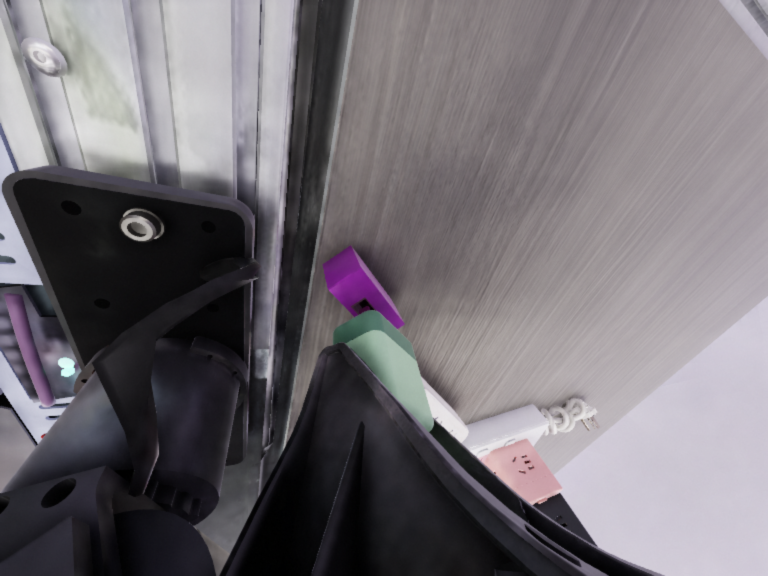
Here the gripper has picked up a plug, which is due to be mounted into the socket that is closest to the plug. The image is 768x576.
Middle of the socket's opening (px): (366, 311)
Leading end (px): (370, 314)
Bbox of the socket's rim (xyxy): [352, 299, 379, 323]
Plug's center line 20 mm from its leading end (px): (375, 343)
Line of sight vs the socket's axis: 41°
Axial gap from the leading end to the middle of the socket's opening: 3.3 mm
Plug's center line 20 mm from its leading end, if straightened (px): (380, 339)
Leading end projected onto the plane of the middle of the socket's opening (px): (369, 310)
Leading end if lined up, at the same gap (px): (367, 315)
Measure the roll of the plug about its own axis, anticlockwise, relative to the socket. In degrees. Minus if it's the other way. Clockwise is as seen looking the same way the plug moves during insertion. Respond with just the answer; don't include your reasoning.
4
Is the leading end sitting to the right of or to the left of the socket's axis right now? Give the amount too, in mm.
Right, 1.6 mm
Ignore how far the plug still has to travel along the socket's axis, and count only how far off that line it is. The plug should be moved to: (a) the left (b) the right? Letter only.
a
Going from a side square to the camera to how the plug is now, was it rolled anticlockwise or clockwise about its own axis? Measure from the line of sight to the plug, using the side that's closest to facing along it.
Anticlockwise
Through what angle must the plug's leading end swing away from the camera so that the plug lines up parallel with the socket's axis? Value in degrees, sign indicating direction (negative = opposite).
5
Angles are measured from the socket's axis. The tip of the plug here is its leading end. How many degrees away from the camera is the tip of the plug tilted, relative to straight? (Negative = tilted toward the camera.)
-5°
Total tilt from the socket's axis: 11°
